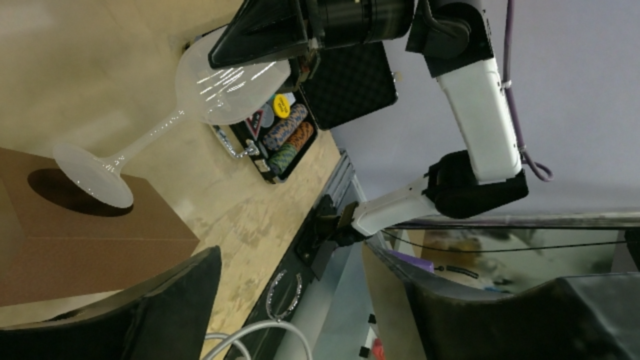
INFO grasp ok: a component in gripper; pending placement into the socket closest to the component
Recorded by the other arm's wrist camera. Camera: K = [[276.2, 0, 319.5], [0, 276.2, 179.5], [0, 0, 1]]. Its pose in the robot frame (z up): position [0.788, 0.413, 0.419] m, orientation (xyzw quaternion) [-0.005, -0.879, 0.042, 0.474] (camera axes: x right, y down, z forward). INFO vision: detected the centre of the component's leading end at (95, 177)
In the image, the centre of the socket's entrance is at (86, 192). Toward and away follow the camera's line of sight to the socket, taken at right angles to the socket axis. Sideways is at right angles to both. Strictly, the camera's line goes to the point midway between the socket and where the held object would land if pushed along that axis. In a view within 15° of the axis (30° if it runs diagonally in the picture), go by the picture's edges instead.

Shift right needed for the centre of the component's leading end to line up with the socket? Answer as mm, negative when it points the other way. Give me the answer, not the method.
0

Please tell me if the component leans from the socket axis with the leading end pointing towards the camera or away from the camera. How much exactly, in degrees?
towards, 1 degree

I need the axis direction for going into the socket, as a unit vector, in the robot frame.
[0.23, 0.80, -0.55]

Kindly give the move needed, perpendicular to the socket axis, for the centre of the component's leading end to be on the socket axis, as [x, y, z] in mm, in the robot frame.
[0.0, 0.0, 0.0]

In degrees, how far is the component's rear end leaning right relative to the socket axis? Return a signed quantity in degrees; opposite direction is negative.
+20

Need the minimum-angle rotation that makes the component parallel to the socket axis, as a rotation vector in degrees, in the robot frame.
[7, 9, 16]
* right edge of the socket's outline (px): (133, 207)
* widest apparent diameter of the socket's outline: 110 px
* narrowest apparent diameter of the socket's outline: 39 px
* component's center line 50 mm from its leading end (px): (143, 141)
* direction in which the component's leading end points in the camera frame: [-0.75, 0.65, -0.16]
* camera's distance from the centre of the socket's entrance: 31.6 cm
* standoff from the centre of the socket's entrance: 15 mm
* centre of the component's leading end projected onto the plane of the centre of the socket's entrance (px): (86, 192)
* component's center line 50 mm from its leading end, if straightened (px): (124, 128)
